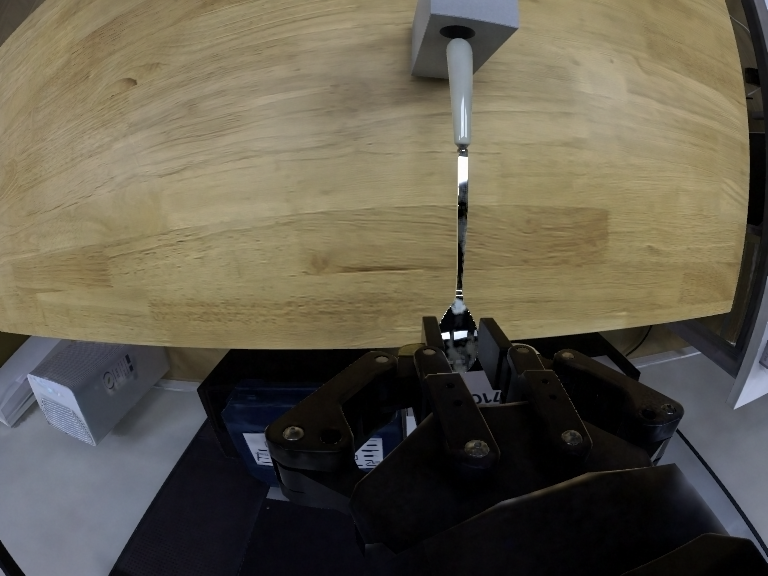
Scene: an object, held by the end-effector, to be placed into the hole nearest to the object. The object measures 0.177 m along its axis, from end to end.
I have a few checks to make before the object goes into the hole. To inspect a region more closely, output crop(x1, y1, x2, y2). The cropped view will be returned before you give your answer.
crop(390, 0, 520, 130)
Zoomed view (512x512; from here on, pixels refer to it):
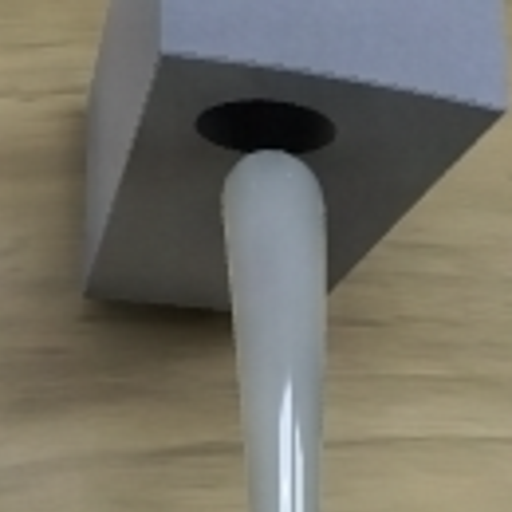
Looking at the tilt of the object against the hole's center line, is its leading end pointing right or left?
left
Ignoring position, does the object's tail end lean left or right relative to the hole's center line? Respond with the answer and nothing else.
right
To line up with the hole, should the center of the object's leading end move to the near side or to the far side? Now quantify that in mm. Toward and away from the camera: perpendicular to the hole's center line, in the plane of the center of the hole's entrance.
2 mm to the near side
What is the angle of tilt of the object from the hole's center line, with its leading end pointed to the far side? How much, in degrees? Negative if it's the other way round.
6
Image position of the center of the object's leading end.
(270, 155)
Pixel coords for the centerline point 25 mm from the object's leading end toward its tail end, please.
(279, 312)
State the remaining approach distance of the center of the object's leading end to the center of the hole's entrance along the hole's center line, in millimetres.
4 mm
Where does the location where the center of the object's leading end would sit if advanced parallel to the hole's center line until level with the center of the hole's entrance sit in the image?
(270, 133)
